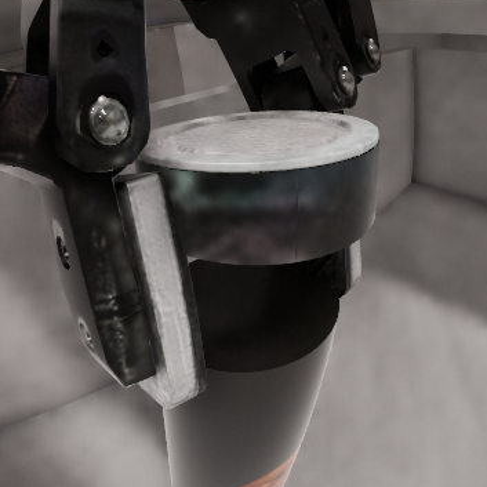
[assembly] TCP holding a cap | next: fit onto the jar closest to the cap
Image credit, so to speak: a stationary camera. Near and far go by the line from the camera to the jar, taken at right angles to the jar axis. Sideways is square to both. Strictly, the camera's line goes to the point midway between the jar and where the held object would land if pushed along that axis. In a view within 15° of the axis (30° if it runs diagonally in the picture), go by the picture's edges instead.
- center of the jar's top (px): (245, 298)
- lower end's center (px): (257, 204)
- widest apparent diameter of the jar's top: 188 px
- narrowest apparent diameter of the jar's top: 121 px
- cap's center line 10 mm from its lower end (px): (255, 146)
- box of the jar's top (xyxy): [150, 248, 338, 371]
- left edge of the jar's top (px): (151, 297)
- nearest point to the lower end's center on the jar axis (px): (243, 195)
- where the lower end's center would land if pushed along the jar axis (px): (256, 311)

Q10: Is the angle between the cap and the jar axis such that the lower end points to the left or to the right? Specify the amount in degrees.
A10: 1.1° left

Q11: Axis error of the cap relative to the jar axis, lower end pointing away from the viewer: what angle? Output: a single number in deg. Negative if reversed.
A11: -3.7

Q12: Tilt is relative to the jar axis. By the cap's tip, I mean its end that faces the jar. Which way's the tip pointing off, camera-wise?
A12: Toward the camera.

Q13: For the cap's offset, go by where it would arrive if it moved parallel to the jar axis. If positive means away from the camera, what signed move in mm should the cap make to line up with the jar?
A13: +4.2 mm

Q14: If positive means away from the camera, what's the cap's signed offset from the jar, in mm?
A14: -4.2 mm
